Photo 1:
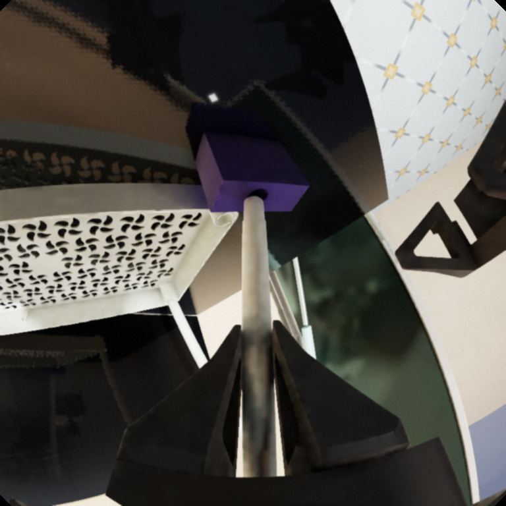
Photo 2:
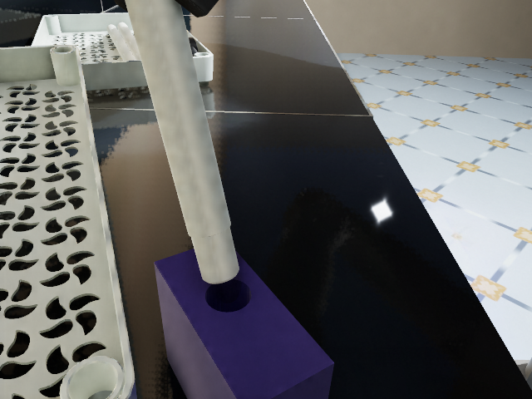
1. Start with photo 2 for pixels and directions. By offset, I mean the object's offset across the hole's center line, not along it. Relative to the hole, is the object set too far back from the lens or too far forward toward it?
Too far back from the lens, 4 mm.
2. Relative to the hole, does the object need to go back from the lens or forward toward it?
Forward toward the lens, 4 mm.
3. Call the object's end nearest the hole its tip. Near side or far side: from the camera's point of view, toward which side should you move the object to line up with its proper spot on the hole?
Near side
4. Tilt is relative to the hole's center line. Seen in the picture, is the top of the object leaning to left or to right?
left
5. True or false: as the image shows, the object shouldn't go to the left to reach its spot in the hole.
True
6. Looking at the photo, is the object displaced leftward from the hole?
Yes
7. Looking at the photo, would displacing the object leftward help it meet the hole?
No
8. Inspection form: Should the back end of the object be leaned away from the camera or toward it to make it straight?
The back end should be leaned 15° toward the camera.
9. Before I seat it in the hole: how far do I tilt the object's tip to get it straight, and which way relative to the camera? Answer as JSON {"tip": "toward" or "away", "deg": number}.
{"tip": "away", "deg": 15}
